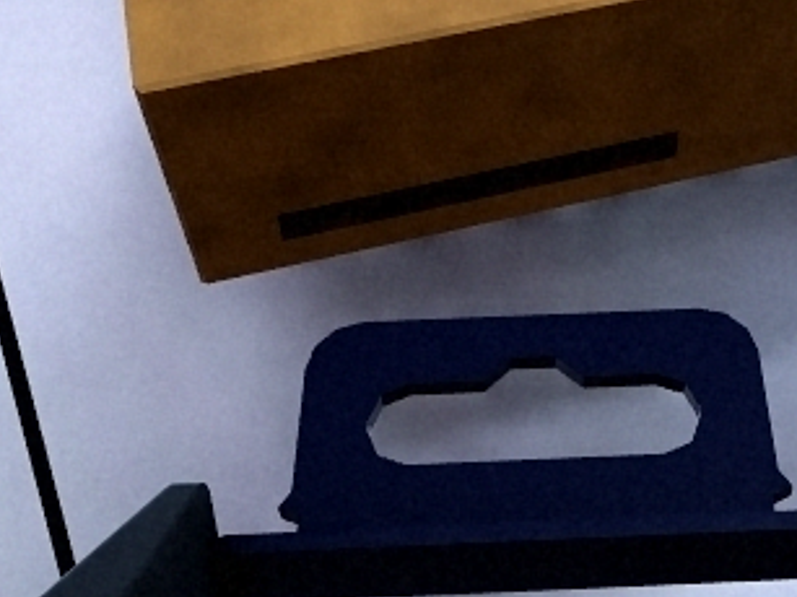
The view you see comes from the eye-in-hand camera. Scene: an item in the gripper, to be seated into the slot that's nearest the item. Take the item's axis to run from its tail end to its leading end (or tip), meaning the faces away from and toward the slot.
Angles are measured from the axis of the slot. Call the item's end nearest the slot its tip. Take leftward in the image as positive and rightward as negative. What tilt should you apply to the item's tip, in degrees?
13°
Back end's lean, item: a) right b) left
b
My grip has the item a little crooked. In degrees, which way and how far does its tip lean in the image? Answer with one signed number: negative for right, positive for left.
-13°
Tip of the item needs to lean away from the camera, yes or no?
No
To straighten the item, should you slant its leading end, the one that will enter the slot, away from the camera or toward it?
toward
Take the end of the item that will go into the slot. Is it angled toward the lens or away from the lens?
Away from the lens
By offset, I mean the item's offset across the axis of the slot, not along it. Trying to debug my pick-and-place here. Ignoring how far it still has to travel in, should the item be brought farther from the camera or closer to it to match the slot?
Farther
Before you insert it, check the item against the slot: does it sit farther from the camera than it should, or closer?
Closer
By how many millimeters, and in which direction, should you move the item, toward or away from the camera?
8 mm away from the camera
